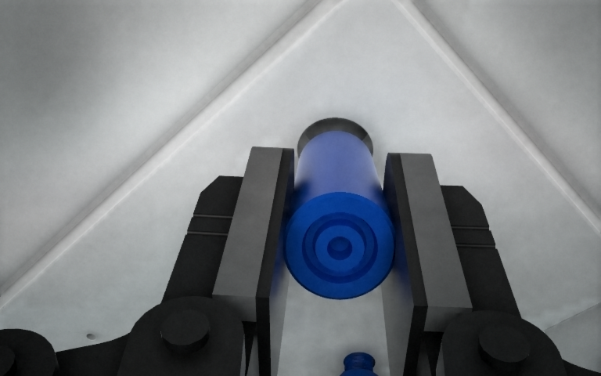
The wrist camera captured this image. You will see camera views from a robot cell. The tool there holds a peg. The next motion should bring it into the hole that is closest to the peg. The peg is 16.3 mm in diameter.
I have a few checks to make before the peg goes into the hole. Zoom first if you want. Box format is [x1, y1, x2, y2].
[180, 6, 550, 376]
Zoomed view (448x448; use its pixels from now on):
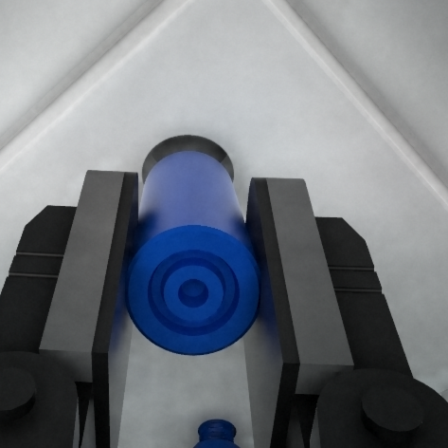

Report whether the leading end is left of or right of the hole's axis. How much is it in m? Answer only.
0.000 m

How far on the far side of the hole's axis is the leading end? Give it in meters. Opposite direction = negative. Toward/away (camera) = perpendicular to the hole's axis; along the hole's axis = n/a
0.001

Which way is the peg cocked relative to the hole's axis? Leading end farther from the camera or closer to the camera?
Farther

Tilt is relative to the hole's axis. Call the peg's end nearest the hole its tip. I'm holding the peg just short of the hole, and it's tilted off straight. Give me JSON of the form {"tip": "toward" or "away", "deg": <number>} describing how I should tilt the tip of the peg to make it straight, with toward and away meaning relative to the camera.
{"tip": "toward", "deg": 20.2}
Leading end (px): [188, 195]
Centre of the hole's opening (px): [187, 175]
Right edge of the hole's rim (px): [233, 177]
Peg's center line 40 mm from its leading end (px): [192, 268]
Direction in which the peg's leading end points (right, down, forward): [0.04, -0.27, 0.96]
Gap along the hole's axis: 0.006 m
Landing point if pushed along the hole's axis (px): [188, 178]
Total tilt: 20.2 deg
